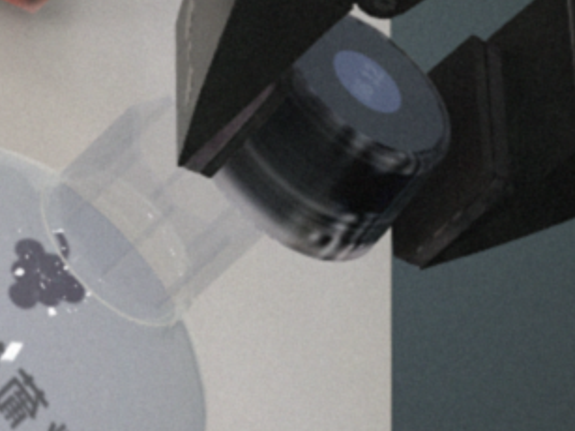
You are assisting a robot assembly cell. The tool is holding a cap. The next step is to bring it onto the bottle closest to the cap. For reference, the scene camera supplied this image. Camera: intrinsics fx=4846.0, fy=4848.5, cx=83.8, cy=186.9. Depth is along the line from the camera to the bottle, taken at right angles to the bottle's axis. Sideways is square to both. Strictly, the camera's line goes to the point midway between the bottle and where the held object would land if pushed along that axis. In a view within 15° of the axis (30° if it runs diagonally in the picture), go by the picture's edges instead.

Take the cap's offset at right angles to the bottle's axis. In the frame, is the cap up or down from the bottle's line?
It's down from the line in the frame.

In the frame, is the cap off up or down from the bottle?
down

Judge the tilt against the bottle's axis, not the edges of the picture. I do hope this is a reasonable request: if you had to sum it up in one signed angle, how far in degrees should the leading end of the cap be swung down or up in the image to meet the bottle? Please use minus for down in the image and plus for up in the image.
+5°
